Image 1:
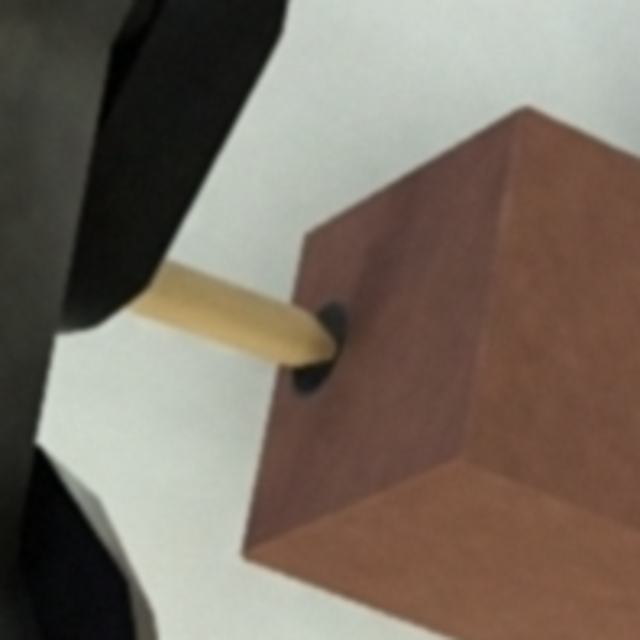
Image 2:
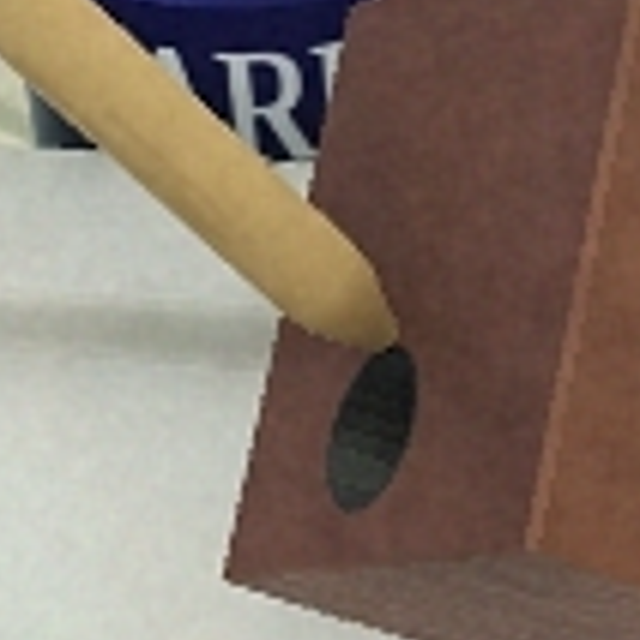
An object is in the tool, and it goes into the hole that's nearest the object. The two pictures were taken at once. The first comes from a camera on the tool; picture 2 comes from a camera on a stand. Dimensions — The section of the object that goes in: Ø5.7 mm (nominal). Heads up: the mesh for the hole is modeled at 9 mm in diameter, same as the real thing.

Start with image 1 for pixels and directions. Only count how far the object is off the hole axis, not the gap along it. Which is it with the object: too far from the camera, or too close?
Too close to the camera, 5 mm.
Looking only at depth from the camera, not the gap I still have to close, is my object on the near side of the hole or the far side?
It's on the near side.
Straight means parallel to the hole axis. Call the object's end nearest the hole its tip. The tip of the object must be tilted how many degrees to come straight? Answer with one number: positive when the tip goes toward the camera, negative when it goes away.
+21°
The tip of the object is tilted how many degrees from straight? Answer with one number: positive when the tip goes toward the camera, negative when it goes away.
-21°
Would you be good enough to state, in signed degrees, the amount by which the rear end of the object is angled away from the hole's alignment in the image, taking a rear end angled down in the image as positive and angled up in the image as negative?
+2°
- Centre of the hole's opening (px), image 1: x=318, y=349
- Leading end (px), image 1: x=328, y=349
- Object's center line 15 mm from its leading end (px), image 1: x=220, y=311
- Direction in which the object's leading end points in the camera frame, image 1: [0.67, 0.28, 0.69]
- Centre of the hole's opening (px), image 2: x=372, y=427
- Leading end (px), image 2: x=384, y=339
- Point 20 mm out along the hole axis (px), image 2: x=59, y=321
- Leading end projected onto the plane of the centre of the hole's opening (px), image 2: x=405, y=346
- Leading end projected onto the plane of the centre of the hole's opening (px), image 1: x=340, y=354
